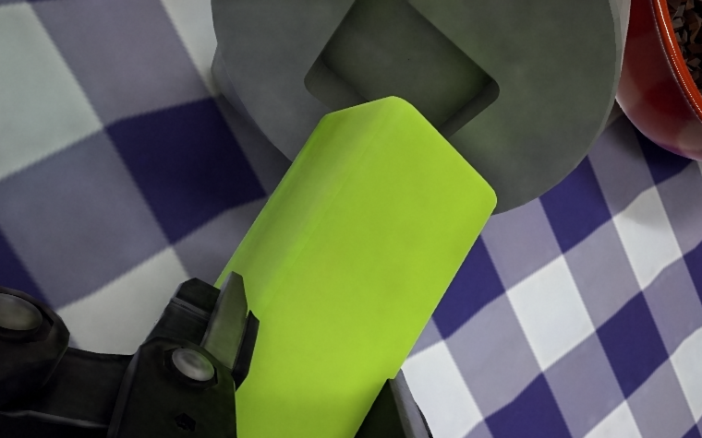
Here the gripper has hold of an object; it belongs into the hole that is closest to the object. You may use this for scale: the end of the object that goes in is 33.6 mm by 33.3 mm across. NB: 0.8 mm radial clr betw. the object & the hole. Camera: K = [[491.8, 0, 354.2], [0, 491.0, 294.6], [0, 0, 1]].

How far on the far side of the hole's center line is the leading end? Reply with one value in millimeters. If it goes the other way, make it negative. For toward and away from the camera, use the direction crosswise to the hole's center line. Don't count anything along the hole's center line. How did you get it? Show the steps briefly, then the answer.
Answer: Leading end at [411, 150], hole at [394, 88]
Gap along the axis ≈ 12.6 mm
Pushed straight in, it lands at [427, 113]
Its miss has a component of 9.0 px to the far side
Scale that way ≈ 3.56 px/mm
Offset = 9.0 / 3.56 = 2.5 mm
=> +2.5
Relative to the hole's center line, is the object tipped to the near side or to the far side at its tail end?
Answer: Far side
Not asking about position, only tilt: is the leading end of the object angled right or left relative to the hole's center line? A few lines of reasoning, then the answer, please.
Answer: Leading end at [411, 150]
50 mm back along its center line: [290, 344]
If it were straight, that would be at [327, 347]
The difference has a component of 32.6 px left
At about 5.18 px/mm, that's 32.6 / 5.18 = 6.3 mm
Its tail end leans asin(6.3 / 50) = 7° that way, so its leading end points right
=> Right
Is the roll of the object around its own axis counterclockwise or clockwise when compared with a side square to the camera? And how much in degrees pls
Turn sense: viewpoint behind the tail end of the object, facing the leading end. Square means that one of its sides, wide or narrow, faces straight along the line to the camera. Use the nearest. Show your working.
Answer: Across its leading end, its midline runs from [358, 100] to [456, 194]
Square to the camera, that would run from [348, 110] to [472, 190]
So it's rolled about 27° clockwise
=> 27 deg clockwise
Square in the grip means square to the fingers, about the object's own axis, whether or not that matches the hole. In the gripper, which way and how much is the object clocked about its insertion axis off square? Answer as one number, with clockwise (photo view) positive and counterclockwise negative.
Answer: 13°
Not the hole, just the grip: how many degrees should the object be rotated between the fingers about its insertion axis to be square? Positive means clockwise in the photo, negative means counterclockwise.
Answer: -13°
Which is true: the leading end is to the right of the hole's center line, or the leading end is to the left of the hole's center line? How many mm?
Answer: 9.2 mm right
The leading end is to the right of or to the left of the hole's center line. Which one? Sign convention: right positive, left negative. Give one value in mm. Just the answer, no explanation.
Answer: +9.2
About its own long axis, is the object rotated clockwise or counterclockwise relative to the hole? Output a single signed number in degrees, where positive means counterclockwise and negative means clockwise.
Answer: -12
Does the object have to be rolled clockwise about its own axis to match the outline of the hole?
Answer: No
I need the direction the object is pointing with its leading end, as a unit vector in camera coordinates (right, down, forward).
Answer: [0.52, -0.85, 0.09]
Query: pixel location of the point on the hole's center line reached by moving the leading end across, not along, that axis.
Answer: [376, 124]
